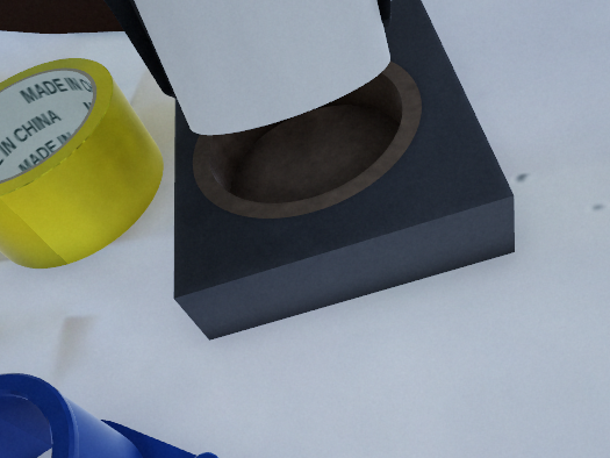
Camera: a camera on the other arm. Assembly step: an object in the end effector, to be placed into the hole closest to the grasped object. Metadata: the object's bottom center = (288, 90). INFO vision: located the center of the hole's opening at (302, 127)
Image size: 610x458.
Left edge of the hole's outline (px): (209, 165)
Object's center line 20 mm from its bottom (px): (270, 35)
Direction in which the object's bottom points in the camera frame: [0.29, 0.78, 0.56]
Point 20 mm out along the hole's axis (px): (286, 85)
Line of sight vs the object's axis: 79°
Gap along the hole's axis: 17 mm
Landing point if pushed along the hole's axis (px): (302, 126)
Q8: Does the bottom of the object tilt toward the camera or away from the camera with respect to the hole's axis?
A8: Toward
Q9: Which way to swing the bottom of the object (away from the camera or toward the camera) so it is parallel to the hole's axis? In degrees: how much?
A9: Away, 21°
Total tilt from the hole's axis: 21°
